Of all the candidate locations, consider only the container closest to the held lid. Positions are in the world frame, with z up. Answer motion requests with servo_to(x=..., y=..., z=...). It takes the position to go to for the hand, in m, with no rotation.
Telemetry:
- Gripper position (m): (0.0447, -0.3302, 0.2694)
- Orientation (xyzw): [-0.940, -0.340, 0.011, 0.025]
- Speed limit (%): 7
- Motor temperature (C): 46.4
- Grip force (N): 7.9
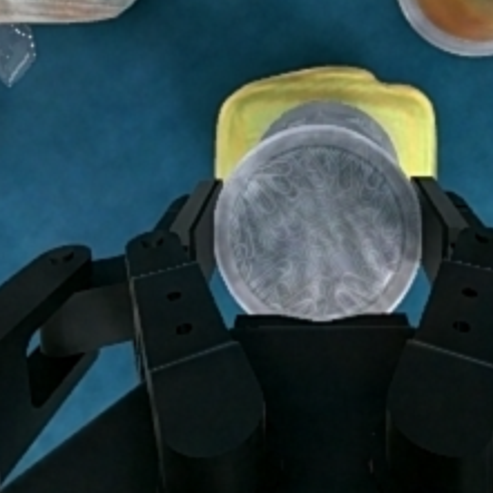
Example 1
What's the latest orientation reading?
[-0.940, -0.340, 0.011, 0.025]

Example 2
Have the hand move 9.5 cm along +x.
servo_to(x=0.1397, y=-0.3302, z=0.2694)
